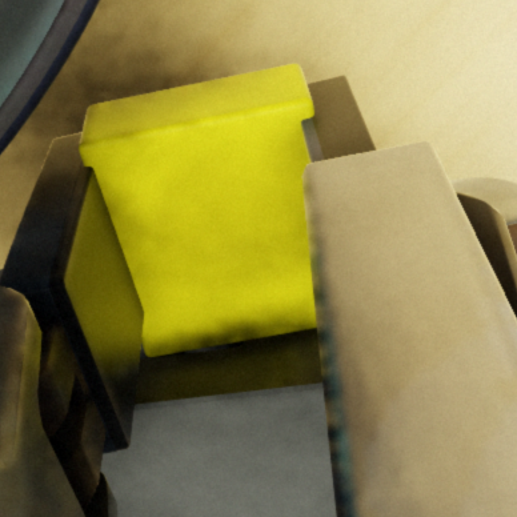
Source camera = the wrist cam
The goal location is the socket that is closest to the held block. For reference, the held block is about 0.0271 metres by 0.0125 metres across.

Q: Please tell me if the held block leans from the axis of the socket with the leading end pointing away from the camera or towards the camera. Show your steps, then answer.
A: If it were straight, the held block would be seen about 65° from end-on
It's seen about 54° from end-on
Its tail end leans 65 - 54 = 11° towards the camera, so its leading end points away from the camera
=> Away

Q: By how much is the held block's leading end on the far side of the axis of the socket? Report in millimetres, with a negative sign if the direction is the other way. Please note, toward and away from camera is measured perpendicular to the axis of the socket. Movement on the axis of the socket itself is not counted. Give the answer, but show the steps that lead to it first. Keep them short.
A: Leading end at (242, 315), socket at (148, 333)
Gap along the axis ≈ 2.0 mm
Pushed straight in, it lands at (245, 328)
Its miss has a component of 19.4 px towards the camera
Scale that way ≈ 3.03 px/mm
Offset = 19.4 / 3.03 = 6.4 mm
=> -6.4

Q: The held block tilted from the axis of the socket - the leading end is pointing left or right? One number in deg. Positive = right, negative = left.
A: +1

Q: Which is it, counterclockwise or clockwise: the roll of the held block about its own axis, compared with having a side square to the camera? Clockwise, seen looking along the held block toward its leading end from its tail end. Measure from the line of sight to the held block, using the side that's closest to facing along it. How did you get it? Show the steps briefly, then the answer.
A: Across its leading end, its midline runs from (147, 332) to (339, 298)
Square to the camera, that would run from (147, 337) to (337, 294)
So it's rolled about 4° clockwise
=> Clockwise

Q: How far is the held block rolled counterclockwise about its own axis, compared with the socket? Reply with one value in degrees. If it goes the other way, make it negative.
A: +7

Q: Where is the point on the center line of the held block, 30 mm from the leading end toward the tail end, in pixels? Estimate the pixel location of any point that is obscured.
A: (196, 116)

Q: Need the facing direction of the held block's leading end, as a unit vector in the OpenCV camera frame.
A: [0.19, 0.80, 0.56]

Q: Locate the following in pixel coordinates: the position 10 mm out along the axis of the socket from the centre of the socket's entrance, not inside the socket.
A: (130, 271)
